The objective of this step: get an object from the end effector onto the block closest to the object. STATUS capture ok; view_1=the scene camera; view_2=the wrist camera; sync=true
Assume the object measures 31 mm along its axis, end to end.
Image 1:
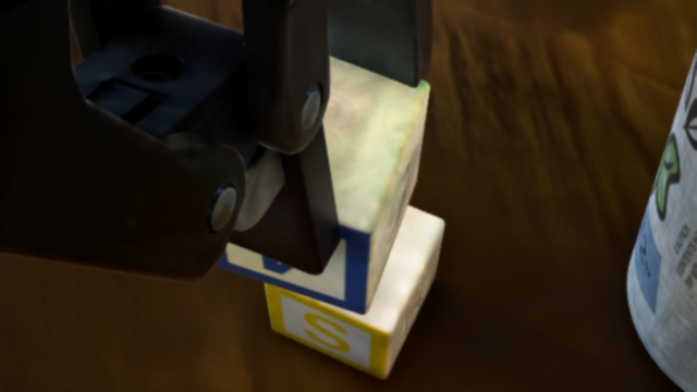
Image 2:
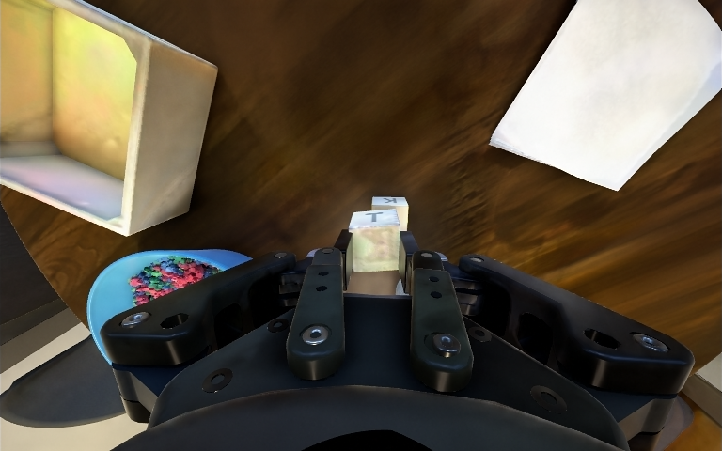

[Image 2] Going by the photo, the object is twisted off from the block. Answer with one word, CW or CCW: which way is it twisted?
CCW
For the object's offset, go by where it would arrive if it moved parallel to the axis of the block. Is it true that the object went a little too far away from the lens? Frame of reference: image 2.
No
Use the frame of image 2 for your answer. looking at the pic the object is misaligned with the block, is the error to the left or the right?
to the left
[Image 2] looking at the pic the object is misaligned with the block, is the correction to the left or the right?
to the right
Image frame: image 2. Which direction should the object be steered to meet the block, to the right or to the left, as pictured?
It should be steered to the right.
